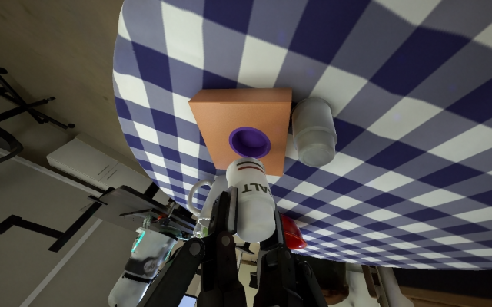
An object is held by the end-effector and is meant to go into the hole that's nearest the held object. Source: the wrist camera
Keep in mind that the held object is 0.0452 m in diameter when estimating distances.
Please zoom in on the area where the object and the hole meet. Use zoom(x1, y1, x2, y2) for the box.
zoom(180, 100, 330, 250)
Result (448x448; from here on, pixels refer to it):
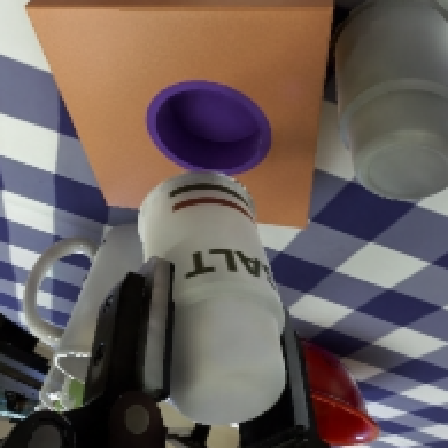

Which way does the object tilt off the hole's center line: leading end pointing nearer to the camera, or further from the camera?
Further

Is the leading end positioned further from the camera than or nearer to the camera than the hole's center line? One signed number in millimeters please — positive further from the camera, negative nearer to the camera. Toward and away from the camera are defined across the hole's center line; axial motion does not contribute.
8.7

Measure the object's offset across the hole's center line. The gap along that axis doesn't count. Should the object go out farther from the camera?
No

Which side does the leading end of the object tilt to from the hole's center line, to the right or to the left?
Left
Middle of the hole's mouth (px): (207, 133)
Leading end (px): (196, 218)
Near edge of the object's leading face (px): (205, 168)
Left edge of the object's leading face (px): (138, 211)
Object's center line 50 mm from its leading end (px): (217, 327)
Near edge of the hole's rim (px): (218, 92)
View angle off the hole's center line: 44 degrees
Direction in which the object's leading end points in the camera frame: [-0.12, -0.51, 0.85]
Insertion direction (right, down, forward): [0.22, -0.71, 0.66]
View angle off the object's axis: 39 degrees
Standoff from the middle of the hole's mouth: 37.8 mm
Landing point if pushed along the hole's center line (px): (216, 150)
